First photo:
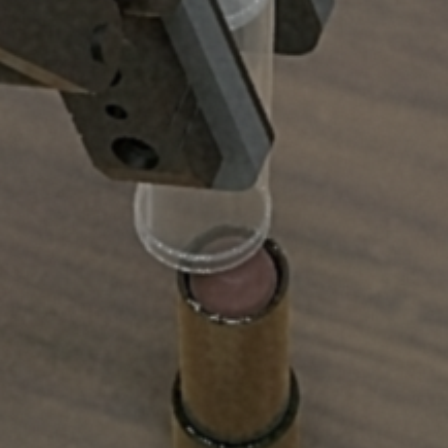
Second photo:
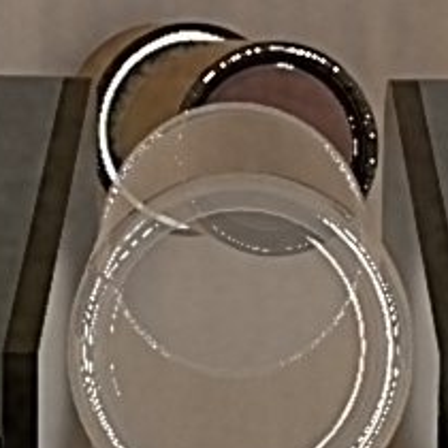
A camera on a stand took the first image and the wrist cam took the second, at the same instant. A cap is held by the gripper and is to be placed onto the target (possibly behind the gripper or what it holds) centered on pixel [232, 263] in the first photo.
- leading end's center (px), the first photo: [202, 217]
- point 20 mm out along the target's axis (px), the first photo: [231, 196]
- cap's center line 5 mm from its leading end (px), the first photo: [202, 195]
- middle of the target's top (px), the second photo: [284, 149]
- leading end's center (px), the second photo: [234, 236]
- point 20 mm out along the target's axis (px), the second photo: [343, 163]
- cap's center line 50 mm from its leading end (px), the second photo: [240, 343]
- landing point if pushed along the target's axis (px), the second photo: [228, 234]
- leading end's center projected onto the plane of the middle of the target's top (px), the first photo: [202, 225]
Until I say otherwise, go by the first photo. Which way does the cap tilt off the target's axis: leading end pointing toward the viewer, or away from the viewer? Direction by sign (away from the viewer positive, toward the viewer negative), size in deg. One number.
-9
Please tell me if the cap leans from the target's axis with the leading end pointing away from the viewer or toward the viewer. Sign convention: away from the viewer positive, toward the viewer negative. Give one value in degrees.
-9
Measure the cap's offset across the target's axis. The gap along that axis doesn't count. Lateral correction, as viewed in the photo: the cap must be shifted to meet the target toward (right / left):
Right
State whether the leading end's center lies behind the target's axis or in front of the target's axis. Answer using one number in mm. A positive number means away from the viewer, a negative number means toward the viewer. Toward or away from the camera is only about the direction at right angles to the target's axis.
+5.7
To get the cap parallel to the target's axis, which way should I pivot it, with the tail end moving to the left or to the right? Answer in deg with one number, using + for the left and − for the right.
+2
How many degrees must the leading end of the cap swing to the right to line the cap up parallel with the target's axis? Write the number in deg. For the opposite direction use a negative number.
+2
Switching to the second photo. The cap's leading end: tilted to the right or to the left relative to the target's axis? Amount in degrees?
right, 9°
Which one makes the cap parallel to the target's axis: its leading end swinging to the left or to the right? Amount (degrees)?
left, 9°
